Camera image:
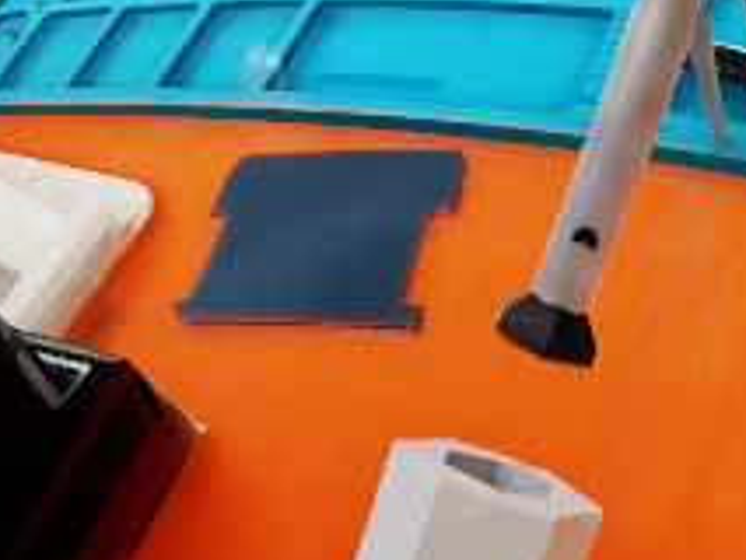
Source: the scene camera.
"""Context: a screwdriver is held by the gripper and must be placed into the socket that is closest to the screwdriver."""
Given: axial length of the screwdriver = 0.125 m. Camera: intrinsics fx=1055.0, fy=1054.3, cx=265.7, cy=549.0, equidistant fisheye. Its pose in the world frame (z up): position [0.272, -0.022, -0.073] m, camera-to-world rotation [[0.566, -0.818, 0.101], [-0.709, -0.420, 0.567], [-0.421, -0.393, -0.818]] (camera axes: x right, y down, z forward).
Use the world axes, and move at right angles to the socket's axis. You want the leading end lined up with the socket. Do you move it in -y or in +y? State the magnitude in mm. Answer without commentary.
0 mm
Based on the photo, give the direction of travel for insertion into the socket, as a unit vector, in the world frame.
[-0.85, 0.00, -0.53]
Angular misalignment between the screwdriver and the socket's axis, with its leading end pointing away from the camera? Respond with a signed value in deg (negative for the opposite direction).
8
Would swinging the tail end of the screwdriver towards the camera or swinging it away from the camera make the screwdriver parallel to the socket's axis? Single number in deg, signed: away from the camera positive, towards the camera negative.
8
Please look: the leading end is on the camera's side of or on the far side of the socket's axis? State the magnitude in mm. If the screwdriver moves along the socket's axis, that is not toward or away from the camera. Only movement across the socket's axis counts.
Unclear from this view: somewhere between 3 mm to the camera's side and 7 mm to the far side. I'd look again from closer, or from another side.
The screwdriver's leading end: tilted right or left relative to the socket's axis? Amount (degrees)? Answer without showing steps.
left, 3°
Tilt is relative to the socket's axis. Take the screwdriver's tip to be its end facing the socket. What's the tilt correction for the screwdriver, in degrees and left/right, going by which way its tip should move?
3° right
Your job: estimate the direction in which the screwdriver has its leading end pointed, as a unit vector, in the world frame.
[-0.79, 0.11, -0.60]
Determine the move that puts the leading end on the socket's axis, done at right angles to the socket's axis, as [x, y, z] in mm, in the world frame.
[0.0, -0.3, 0.0]
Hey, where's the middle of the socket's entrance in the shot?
(500, 474)
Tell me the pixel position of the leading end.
(541, 348)
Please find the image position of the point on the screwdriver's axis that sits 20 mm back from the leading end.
(594, 209)
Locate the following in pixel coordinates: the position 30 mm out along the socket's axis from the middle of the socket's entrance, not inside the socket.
(569, 265)
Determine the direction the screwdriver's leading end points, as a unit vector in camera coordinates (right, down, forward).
[-0.27, 0.84, 0.47]
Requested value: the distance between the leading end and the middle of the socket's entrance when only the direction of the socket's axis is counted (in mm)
18 mm
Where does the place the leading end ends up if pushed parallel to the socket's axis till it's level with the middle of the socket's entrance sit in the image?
(498, 474)
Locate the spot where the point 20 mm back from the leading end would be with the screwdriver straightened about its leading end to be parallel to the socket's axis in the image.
(586, 205)
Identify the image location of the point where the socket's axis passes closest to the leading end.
(542, 349)
